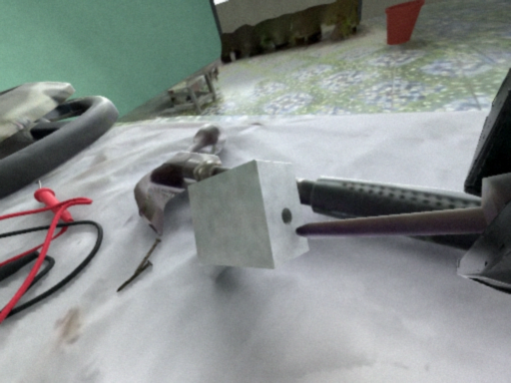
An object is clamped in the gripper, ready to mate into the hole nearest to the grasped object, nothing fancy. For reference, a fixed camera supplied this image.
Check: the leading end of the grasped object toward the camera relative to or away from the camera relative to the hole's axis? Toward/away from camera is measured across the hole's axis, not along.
away

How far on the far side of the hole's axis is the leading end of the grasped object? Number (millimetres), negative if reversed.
4

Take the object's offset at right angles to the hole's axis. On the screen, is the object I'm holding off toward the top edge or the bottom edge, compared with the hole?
bottom

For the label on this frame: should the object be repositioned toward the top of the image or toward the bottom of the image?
Top

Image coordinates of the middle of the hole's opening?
x=287, y=216

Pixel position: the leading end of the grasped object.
x=297, y=231

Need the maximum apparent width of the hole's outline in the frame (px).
17 px

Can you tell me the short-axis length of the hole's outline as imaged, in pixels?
10 px

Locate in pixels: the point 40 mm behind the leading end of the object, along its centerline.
x=427, y=223

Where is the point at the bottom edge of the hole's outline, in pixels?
x=288, y=225

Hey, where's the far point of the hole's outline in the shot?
x=291, y=216

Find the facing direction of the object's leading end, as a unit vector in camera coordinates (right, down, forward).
[-0.72, 0.18, 0.67]

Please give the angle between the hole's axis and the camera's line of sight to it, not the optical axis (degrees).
55°

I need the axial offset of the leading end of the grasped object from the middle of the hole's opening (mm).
1 mm

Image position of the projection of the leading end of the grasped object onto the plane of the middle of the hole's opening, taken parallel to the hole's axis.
x=295, y=231

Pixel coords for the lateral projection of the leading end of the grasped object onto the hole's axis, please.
x=289, y=216

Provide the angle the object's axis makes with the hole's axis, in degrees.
0°
